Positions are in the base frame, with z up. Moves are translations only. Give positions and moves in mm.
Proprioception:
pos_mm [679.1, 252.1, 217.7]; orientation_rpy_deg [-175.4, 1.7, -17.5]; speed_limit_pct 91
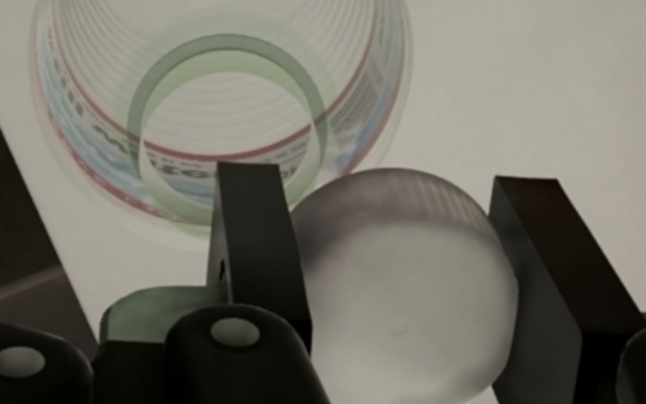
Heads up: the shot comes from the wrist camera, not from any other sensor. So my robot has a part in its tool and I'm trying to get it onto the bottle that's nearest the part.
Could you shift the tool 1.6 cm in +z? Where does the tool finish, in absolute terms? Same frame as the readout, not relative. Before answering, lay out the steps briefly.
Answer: Now at [679.1, 252.1, 217.7]
Move by [0.0, 0.0, 16.0]
x: 679.1 + 0.0 = 679.1
y: 252.1 + 0.0 = 252.1
z: 217.7 + 16.0 = 233.7
=> [679.1, 252.1, 233.7]
